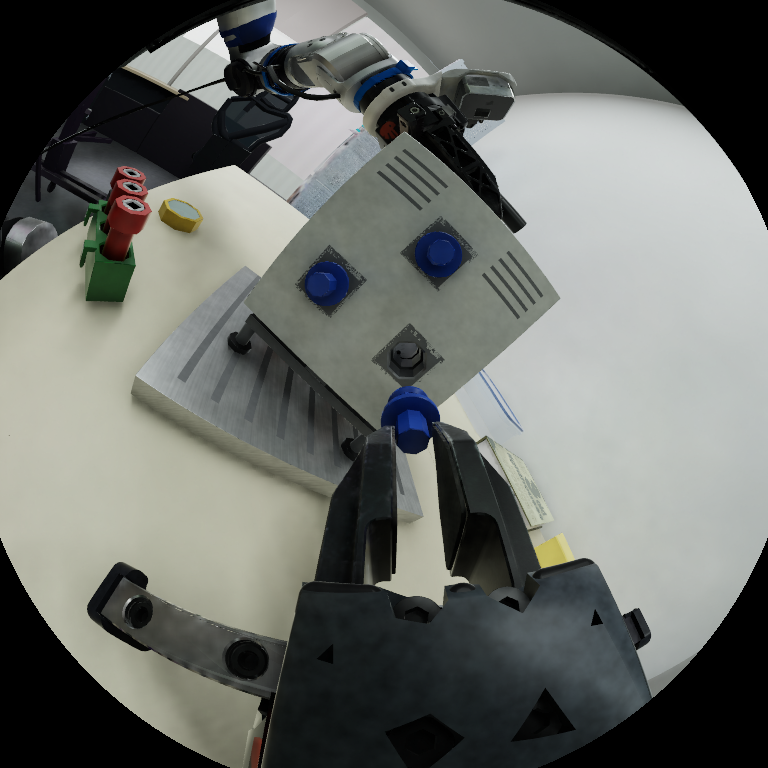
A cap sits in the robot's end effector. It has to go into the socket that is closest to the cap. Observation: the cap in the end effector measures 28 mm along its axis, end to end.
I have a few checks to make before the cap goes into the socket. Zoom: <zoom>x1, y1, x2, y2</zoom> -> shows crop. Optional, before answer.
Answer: <zoom>330, 290, 510, 470</zoom>
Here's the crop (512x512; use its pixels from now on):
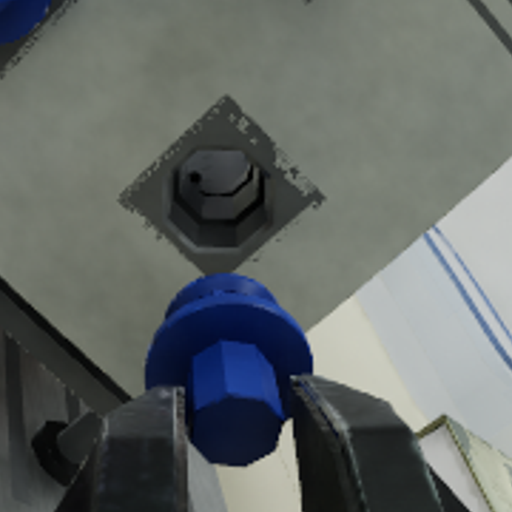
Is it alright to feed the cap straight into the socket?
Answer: No. Tilt the cap's rear end 4.0° to the left and 4.3° nearer to the camera, pivoting on its leading end. Move the cap 1 mm to the left and 9 mm nearer to the camera. Then push it straight in.
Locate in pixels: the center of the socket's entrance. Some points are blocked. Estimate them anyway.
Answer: (217, 201)
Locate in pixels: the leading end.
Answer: (222, 321)
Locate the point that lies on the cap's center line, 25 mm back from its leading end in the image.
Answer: (234, 418)
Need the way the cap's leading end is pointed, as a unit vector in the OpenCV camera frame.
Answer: [0.01, -0.43, 0.90]
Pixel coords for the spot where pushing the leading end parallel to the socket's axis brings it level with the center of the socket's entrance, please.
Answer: (223, 249)
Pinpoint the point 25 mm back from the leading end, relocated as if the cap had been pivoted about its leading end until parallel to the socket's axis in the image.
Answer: (221, 406)
